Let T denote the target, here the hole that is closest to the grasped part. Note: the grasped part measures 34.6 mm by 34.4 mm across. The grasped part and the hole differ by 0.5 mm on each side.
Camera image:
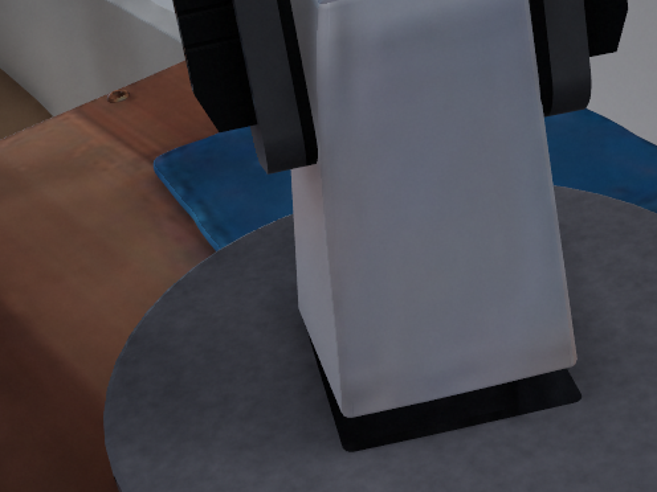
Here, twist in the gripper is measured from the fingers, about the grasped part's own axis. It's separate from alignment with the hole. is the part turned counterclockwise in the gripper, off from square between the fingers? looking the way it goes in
yes
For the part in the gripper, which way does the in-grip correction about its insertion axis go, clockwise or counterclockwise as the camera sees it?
clockwise
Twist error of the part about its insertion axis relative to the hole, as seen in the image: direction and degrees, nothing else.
counterclockwise 2°
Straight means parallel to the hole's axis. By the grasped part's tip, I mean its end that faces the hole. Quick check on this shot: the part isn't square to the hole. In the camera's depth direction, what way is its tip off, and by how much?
Toward the camera, 7°
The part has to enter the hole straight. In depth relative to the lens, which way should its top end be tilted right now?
Toward the lens
